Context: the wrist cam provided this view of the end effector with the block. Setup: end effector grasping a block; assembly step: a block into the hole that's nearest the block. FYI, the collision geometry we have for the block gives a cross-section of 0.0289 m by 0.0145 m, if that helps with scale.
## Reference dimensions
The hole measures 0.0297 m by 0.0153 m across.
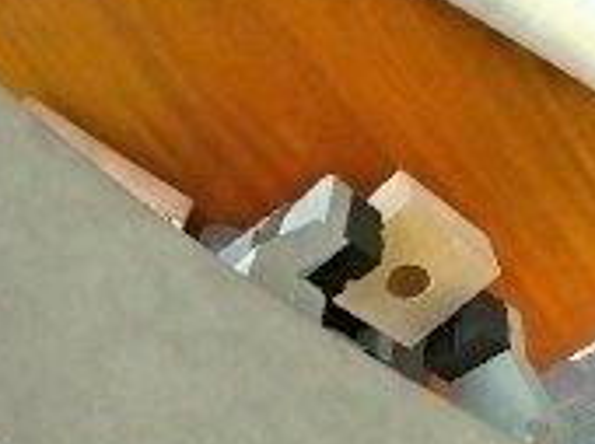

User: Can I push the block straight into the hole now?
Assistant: Not yet. Tilt the block's tail end 13° toward the bottom of the picture and 17° nearer to the camera, pivoting on its leading end. Move the block 0.002 m further from the camera. Then slide it straight in.
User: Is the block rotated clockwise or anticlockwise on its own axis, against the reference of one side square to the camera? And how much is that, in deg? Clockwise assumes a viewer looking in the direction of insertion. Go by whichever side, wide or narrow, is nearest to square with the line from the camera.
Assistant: Anticlockwise, 30°
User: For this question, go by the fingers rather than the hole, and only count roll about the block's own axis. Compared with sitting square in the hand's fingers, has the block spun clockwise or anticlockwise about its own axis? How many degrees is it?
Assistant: Anticlockwise, 1°
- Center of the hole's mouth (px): [350, 308]
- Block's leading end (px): [361, 301]
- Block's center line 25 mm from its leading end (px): [437, 233]
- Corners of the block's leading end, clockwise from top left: [314, 250], [404, 310], [409, 350], [312, 289]
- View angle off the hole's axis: 43°
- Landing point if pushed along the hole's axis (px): [343, 310]
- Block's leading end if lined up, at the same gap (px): [368, 299]
